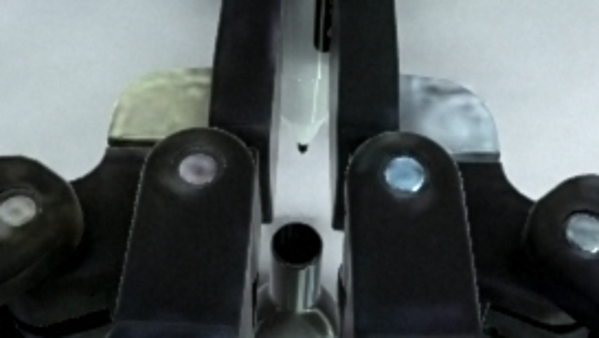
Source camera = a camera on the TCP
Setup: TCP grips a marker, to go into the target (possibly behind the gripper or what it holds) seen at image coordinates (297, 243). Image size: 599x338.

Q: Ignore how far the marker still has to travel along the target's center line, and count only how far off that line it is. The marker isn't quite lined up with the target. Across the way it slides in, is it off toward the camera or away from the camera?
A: away
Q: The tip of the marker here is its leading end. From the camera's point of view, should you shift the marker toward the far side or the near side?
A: The near side
